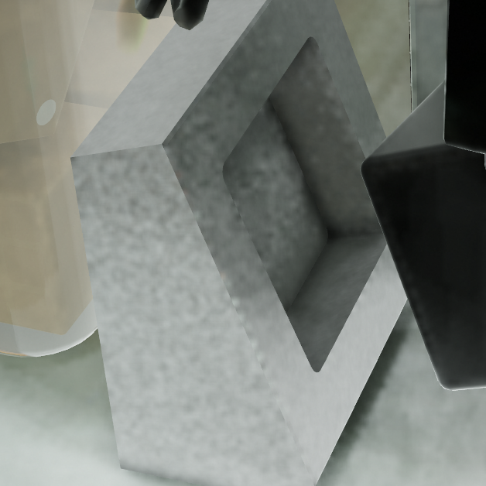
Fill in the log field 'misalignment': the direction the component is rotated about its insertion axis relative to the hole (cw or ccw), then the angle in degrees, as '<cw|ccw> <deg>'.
cw 10
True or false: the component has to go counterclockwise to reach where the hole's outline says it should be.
True.
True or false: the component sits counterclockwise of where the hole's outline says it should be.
False.
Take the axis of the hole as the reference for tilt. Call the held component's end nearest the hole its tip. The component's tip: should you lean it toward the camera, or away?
toward
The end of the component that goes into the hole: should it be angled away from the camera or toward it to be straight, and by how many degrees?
Toward the camera, 3°
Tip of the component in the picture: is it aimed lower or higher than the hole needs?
lower
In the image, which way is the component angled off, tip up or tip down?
Tip down
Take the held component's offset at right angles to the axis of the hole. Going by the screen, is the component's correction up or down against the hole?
The correction is up on the screen.
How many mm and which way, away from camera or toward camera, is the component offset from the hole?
9 mm away from the camera.
